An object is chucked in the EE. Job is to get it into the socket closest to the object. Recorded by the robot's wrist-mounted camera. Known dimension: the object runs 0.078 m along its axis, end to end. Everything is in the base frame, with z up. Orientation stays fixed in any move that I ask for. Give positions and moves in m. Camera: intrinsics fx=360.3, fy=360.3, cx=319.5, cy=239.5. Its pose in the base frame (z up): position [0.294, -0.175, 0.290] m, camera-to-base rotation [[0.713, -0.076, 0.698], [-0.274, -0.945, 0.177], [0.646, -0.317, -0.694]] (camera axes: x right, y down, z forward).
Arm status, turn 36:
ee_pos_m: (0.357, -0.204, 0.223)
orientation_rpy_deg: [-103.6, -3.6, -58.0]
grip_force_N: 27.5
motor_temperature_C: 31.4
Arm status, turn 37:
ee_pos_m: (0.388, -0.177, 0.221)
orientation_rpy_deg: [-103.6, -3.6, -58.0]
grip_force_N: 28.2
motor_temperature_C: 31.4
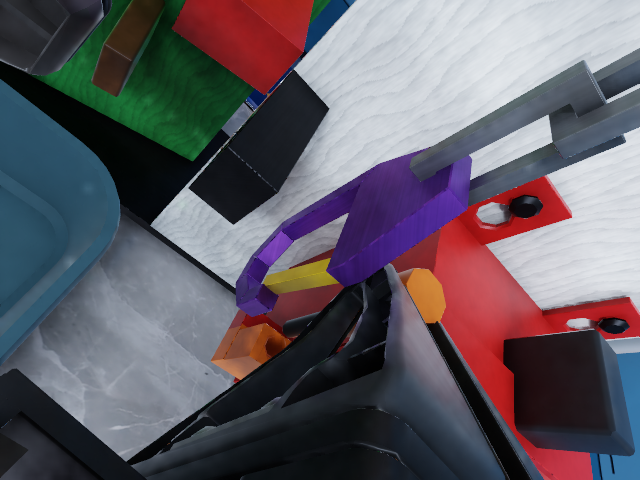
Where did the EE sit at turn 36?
(0.357, -0.204, 0.223)

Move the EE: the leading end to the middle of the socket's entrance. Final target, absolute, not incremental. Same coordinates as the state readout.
(0.388, -0.183, 0.211)

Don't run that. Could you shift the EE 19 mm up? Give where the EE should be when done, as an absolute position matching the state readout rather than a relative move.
(0.388, -0.177, 0.240)
